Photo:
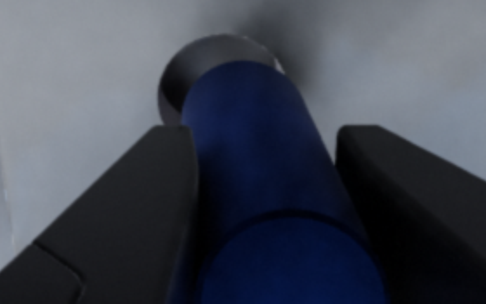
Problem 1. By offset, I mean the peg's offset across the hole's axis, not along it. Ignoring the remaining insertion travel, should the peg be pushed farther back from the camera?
No.
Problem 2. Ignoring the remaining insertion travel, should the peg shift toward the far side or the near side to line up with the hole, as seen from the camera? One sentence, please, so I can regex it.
It should shift toward the near side.
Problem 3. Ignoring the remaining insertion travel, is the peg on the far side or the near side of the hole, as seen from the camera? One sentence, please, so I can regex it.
It is on the far side.
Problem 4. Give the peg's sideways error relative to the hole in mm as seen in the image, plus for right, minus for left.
+2.0 mm
